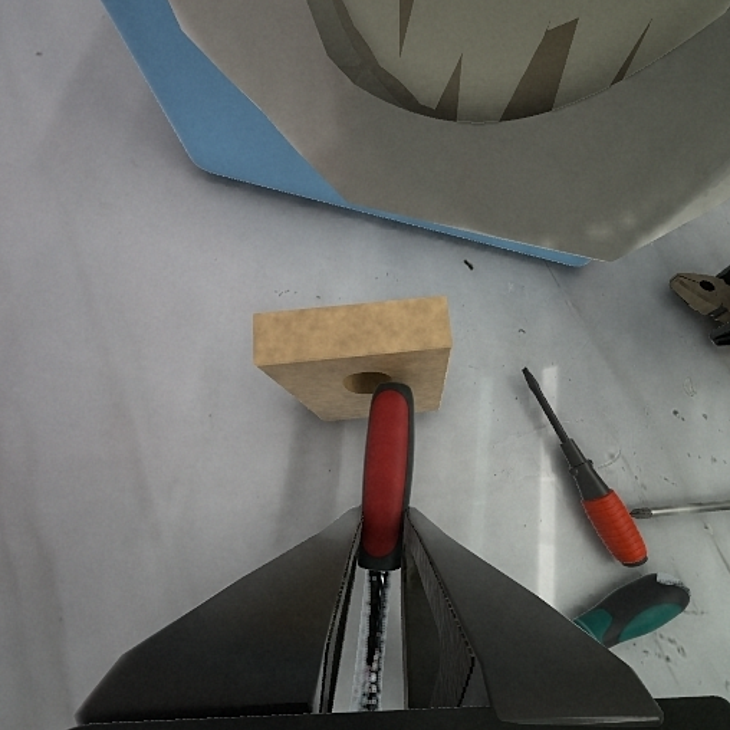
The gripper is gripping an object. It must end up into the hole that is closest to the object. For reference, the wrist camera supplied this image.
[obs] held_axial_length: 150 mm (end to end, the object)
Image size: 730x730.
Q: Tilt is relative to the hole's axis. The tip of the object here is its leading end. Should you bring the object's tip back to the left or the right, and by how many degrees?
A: The left, 10°
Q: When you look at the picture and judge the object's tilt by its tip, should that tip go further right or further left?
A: The tip should go further left.
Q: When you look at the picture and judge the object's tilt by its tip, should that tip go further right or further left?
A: The tip should go further left.
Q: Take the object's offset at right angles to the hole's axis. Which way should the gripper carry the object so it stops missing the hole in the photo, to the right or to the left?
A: It should carry it to the left.
